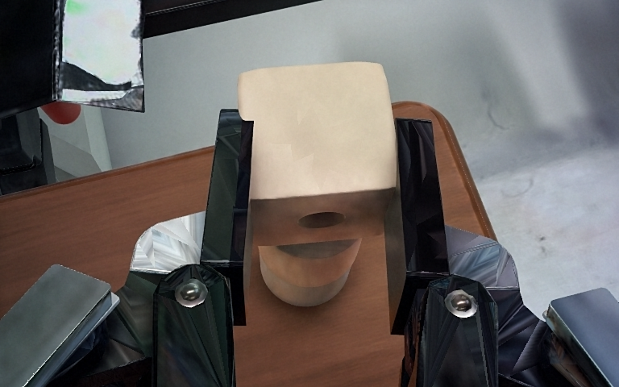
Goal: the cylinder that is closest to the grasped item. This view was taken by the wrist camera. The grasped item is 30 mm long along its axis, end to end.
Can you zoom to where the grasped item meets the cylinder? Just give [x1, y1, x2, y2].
[170, 110, 430, 370]
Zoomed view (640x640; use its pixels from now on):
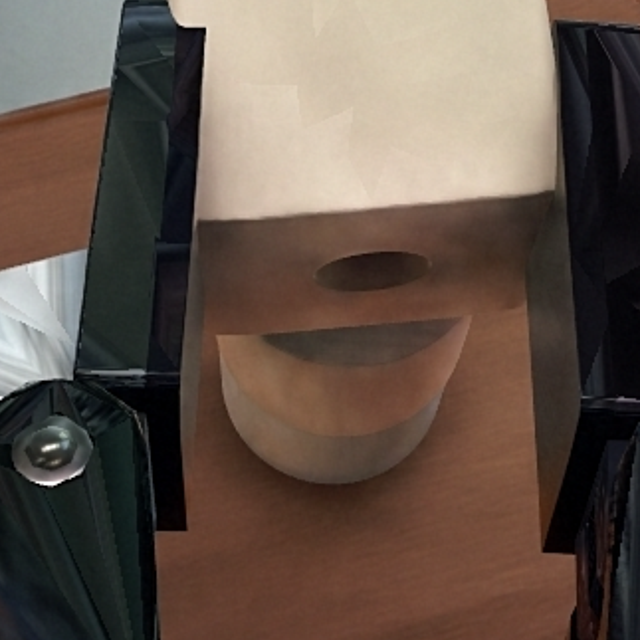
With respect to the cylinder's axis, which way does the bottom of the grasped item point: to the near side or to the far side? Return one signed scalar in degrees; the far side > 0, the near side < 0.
1
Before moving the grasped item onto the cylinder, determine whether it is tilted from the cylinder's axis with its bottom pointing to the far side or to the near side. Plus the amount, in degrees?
1 degree to the far side
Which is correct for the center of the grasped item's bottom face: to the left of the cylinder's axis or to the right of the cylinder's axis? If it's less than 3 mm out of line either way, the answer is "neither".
neither
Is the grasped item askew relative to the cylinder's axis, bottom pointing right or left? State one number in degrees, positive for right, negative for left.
0
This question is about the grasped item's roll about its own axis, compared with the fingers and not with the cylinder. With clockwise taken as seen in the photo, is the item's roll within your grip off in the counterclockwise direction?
Yes
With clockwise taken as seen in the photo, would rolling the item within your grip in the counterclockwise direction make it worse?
Yes
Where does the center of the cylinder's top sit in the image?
[348, 225]
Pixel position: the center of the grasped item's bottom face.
[350, 185]
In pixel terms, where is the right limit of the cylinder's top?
[495, 237]
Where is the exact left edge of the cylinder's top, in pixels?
[201, 213]
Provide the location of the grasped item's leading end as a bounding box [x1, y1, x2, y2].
[181, 40, 527, 341]
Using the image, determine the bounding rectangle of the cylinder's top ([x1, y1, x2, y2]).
[201, 93, 493, 366]
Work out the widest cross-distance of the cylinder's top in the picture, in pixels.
292
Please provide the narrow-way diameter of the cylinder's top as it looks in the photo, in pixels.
270
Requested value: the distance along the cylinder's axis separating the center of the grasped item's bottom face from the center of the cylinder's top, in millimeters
10.7
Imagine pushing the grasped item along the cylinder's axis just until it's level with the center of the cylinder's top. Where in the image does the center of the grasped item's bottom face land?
[347, 227]
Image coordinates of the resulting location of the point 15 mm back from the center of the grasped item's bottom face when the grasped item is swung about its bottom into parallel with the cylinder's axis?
[355, 117]
